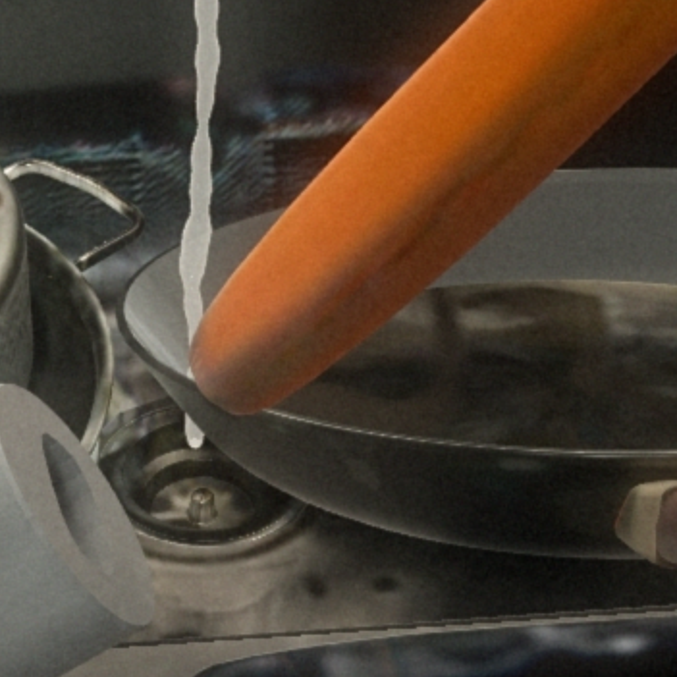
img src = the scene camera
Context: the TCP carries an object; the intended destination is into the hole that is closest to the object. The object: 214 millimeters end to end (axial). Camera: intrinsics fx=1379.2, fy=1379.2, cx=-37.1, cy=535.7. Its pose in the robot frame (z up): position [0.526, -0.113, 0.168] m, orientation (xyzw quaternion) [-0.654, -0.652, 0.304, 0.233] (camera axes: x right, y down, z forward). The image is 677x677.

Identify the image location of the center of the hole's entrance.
(77, 502)
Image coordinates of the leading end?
(210, 387)
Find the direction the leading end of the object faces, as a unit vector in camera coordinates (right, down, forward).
[-0.59, 0.62, 0.51]
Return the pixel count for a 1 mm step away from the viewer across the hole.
2.7
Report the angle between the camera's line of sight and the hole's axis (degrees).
73
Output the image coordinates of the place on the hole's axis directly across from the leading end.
(220, 414)
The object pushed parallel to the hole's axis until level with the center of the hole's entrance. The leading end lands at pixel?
(71, 474)
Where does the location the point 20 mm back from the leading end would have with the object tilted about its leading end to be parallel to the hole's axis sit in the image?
(385, 278)
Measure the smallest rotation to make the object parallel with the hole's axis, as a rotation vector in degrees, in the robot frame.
[-16, -2, 0]
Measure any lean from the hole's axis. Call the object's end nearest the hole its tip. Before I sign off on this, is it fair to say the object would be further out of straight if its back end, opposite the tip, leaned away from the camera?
No
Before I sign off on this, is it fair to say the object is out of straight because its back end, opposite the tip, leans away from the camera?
No
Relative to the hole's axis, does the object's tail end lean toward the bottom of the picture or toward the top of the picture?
up
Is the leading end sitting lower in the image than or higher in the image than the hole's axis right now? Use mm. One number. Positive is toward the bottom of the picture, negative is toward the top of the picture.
-2.9
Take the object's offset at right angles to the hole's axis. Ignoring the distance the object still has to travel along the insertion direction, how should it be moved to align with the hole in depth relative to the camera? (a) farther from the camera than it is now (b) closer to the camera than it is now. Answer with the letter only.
b
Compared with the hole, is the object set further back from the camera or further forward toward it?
Further back
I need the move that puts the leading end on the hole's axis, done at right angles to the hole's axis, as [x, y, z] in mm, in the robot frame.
[4.6, 0.5, 0.2]
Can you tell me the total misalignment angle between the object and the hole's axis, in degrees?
16
